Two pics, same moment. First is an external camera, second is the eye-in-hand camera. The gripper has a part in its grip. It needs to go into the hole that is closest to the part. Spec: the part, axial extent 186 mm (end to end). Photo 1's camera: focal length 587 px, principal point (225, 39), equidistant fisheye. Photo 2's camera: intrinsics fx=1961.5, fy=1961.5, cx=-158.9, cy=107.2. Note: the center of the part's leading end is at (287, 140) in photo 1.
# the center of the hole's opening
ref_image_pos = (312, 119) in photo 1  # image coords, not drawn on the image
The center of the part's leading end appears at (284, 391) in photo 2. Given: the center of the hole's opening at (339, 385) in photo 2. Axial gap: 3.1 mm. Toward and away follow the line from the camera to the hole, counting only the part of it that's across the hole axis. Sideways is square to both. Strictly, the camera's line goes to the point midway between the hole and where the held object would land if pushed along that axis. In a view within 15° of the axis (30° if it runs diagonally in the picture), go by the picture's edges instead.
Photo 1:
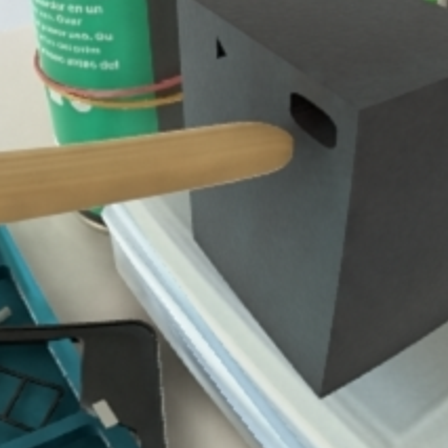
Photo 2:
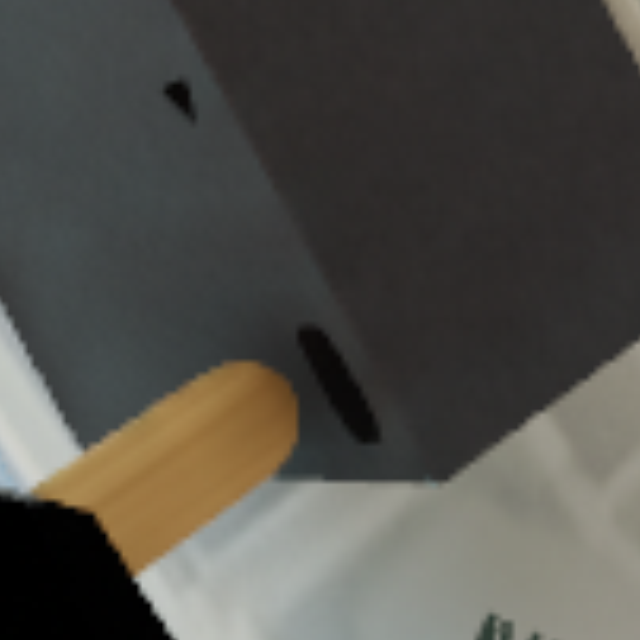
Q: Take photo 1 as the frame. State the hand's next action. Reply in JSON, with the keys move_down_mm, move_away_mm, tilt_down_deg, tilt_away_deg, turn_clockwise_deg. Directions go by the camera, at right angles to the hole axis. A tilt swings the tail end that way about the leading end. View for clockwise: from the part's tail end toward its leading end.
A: {"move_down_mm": -1.7, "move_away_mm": -3.0, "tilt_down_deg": 7, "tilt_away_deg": 4, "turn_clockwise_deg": 0}

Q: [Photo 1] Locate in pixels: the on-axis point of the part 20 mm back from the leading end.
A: (154, 163)

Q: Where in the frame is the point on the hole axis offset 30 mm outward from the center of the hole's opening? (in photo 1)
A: (106, 184)

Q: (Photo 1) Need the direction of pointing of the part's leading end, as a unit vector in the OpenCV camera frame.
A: [0.89, -0.07, 0.46]

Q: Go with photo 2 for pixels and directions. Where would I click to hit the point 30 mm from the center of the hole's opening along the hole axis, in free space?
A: (60, 577)

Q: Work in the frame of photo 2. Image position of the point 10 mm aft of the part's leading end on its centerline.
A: (202, 448)

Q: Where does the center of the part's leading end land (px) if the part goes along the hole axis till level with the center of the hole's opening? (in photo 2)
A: (311, 372)

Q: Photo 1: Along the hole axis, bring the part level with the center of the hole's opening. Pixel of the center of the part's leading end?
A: (305, 134)

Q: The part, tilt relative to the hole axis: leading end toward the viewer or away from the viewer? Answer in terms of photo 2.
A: Away
